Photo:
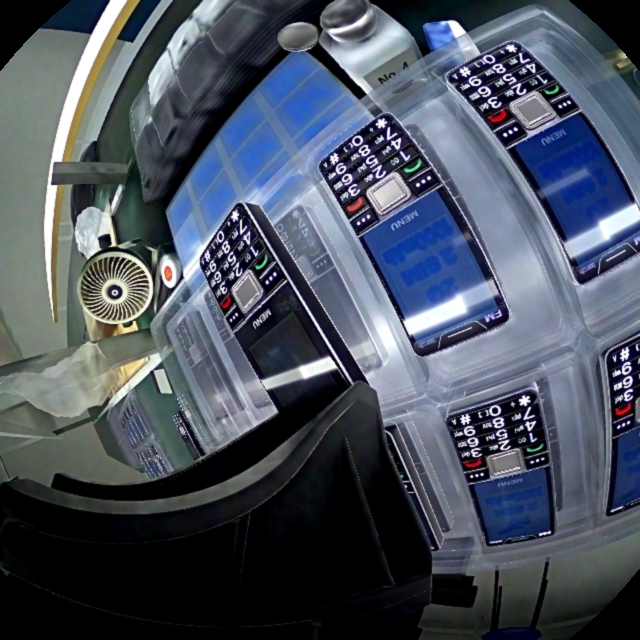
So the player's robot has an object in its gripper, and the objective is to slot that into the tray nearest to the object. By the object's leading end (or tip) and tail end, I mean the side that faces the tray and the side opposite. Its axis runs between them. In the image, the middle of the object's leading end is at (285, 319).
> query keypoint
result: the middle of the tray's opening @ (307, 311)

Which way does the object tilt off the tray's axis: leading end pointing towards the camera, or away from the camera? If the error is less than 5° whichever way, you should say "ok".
ok
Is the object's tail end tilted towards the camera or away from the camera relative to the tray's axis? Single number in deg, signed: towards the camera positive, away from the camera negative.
0
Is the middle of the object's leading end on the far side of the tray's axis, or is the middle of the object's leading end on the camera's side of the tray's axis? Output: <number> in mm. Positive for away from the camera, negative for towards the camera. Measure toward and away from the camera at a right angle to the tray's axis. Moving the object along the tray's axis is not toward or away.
-0.6
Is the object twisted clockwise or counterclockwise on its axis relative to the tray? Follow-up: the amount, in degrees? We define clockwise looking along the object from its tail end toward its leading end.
Counterclockwise, 6°
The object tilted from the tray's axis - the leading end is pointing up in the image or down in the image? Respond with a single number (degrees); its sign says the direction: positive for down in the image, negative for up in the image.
-1
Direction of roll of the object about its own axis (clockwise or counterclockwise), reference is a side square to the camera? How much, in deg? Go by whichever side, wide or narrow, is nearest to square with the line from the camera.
Counterclockwise, 16°
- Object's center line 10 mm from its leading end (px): (271, 323)
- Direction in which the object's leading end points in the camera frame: [0.54, -0.22, 0.81]
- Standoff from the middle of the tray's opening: 20.3 mm
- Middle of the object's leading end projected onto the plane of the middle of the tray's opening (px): (308, 312)
